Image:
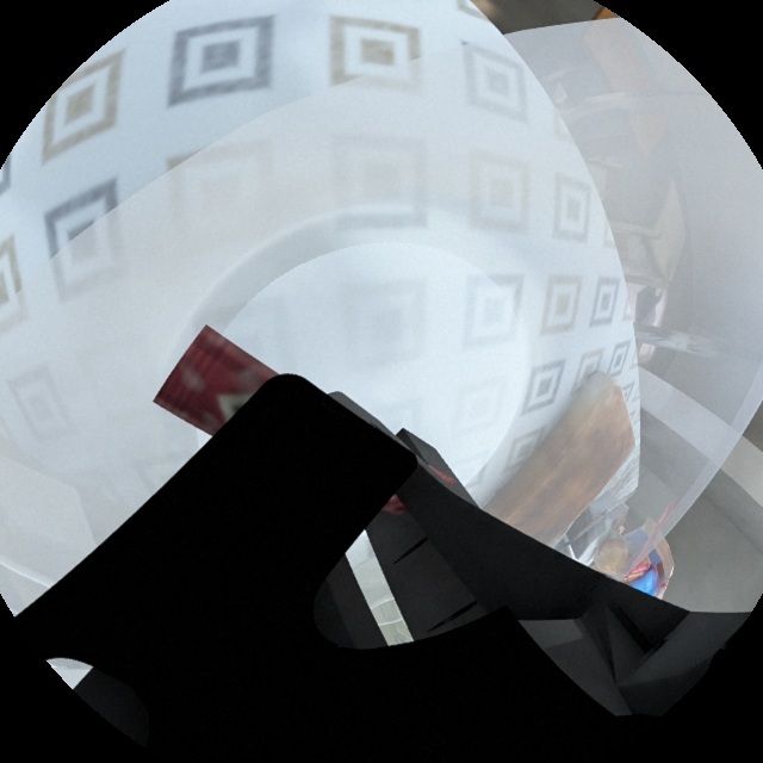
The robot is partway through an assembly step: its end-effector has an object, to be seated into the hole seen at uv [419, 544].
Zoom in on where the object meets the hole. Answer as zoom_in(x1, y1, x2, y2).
zoom_in(140, 190, 590, 640)
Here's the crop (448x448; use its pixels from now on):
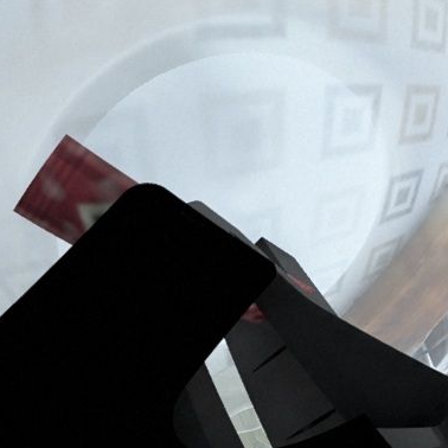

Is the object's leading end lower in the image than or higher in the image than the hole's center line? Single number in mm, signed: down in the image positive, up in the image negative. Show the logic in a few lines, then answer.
Leading end at (285, 308), hole at (277, 352)
Gap along the axis ≈ 4.7 mm
Pushed straight in, it lands at (292, 311)
Its miss has a component of 44.1 px up in the image
Scale that way ≈ 2.69 px/mm
Offset = 44.1 / 2.69 = 16.4 mm
=> -16.4
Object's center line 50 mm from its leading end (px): (171, 256)
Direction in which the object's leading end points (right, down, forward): [0.66, 0.51, 0.55]
